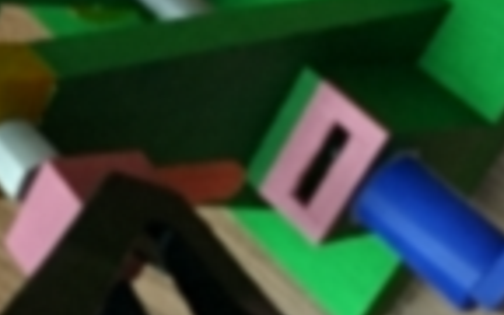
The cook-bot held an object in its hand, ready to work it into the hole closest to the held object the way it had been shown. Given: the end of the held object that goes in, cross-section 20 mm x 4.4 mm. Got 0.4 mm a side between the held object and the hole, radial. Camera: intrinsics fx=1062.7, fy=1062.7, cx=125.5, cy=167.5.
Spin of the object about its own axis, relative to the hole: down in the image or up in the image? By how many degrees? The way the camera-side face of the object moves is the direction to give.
Down, 3.1°

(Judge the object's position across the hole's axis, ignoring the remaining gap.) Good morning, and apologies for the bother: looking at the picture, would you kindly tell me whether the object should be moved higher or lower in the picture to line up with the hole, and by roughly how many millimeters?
Higher, by 5.5 mm

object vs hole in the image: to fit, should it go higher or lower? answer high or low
high

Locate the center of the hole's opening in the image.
[319, 164]

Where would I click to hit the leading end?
[223, 204]

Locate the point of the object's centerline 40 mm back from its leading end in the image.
[67, 226]

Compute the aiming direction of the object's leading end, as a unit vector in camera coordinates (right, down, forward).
[0.73, -0.07, 0.68]

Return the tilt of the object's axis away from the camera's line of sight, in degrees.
42.3°

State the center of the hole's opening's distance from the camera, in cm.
24.2 cm

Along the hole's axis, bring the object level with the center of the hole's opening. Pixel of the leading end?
[333, 187]

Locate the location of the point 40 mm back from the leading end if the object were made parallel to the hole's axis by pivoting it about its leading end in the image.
[70, 227]
